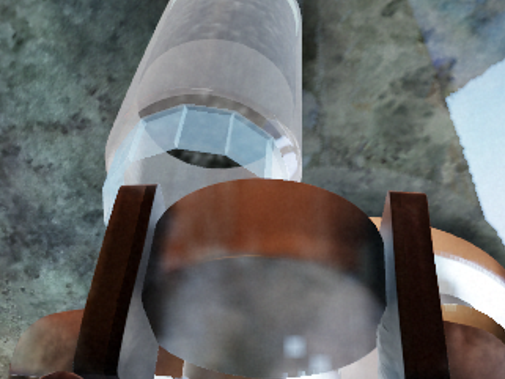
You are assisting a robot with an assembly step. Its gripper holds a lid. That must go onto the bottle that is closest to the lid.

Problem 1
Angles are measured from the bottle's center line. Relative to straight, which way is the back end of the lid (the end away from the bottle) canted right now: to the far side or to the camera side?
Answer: Far side
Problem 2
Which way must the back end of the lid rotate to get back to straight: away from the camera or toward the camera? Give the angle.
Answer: Toward the camera, 6°
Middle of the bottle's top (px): [193, 218]
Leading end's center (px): [267, 255]
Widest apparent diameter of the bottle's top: 186 px
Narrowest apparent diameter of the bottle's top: 133 px
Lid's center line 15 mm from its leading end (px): [263, 327]
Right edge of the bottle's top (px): [286, 228]
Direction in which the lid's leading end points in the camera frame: [0.02, -0.84, 0.54]
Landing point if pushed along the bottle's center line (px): [269, 221]
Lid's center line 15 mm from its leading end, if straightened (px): [264, 322]
